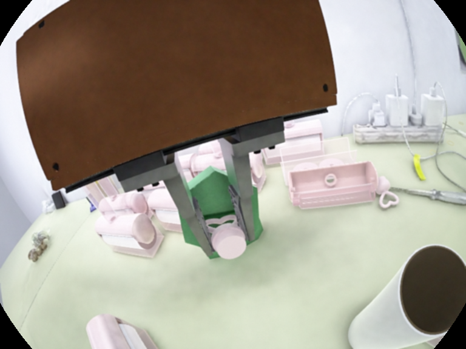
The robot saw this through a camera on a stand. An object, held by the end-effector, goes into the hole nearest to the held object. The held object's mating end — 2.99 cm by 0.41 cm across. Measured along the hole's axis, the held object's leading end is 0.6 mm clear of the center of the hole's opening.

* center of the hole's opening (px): (220, 216)
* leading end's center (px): (219, 218)
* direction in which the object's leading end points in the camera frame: [-0.27, -0.26, 0.93]
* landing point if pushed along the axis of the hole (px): (218, 218)
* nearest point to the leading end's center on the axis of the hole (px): (220, 217)
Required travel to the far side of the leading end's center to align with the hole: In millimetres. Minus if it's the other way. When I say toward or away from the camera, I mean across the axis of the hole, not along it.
-0.4
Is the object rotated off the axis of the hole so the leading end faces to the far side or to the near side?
near side
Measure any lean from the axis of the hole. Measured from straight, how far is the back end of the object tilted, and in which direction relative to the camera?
5.3°, away from the camera
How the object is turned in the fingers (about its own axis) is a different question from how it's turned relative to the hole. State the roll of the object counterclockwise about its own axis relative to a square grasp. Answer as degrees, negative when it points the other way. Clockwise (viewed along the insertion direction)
-8.6
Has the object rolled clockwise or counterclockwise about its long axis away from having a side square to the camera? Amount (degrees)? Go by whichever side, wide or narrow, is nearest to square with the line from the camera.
12.4° clockwise
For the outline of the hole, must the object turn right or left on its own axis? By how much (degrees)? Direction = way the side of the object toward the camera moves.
1.4° right
